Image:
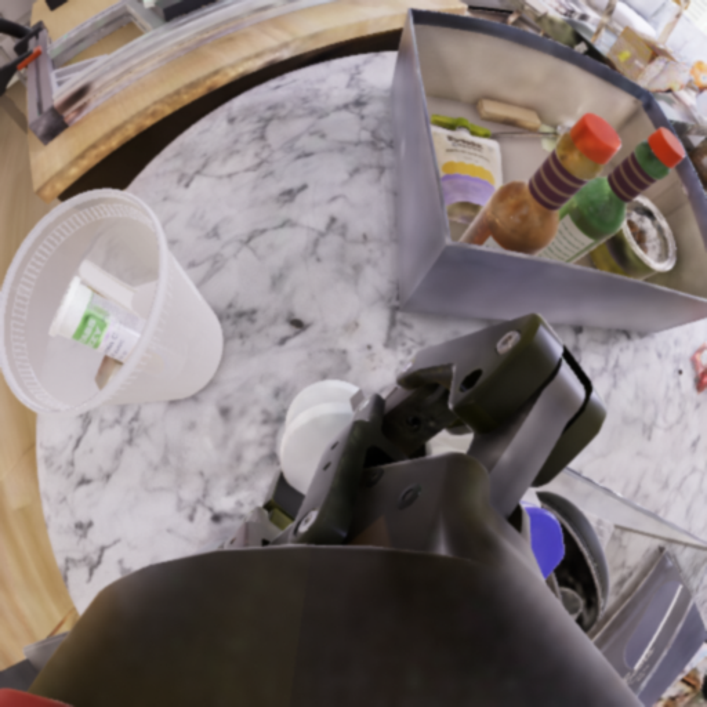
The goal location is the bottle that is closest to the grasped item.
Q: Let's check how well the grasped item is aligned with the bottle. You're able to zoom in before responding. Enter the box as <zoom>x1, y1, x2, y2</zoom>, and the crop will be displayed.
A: <zoom>250, 360, 430, 540</zoom>
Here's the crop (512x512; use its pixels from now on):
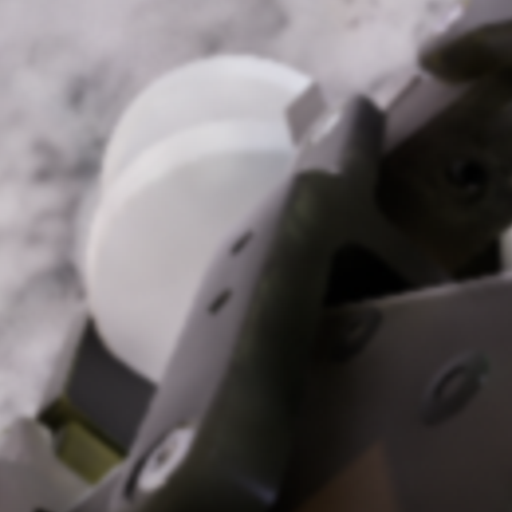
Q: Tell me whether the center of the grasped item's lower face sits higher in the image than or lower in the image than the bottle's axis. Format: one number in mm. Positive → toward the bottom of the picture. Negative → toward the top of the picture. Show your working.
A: Leading end at (236, 254), bottle at (236, 196)
Gap along the axis ≈ 10.3 mm
Pushed straight on, it lands at (236, 248)
Its miss has a component of 51.6 px toward the bottom of the picture
Scale that way ≈ 5.89 px/mm
Offset = 51.6 / 5.89 = 8.8 mm
Answer: 8.8
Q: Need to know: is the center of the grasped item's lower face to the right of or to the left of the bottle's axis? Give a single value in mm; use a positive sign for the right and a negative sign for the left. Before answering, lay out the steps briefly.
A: Leading end at (236, 254), bottle at (236, 196)
Gap along the axis ≈ 10.3 mm
Pushed straight on, it lands at (236, 248)
Its miss has a component of 0.1 px to the left
Scale that way ≈ 5.96 px/mm
Offset = 0.1 / 5.96 = 0.0 mm
Answer: 0.0
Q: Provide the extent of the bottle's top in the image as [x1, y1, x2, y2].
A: [115, 75, 356, 315]
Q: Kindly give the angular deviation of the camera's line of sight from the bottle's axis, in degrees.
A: 3°
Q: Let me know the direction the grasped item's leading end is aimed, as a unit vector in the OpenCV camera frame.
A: [-0.19, -0.24, 0.95]
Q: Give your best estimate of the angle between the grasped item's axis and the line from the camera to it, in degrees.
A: 31°
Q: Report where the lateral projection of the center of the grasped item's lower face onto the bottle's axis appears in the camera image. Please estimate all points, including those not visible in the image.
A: (236, 199)
